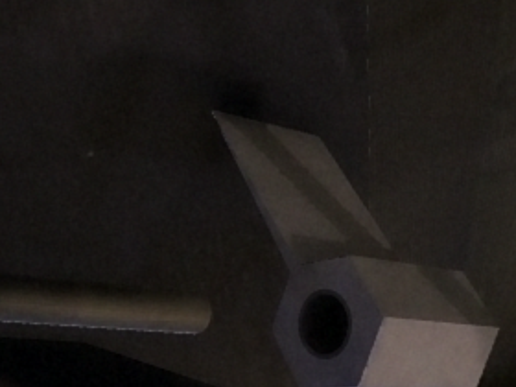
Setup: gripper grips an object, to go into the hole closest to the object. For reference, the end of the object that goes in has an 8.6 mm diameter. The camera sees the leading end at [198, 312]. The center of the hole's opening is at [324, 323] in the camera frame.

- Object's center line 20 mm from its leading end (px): [123, 306]
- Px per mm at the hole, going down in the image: 4.6
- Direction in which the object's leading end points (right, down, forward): [0.79, 0.16, 0.60]
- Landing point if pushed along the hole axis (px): [301, 321]
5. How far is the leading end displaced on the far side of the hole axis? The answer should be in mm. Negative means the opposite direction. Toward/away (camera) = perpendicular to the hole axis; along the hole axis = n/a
7
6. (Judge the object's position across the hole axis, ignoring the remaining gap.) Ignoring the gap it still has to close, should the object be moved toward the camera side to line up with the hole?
Yes
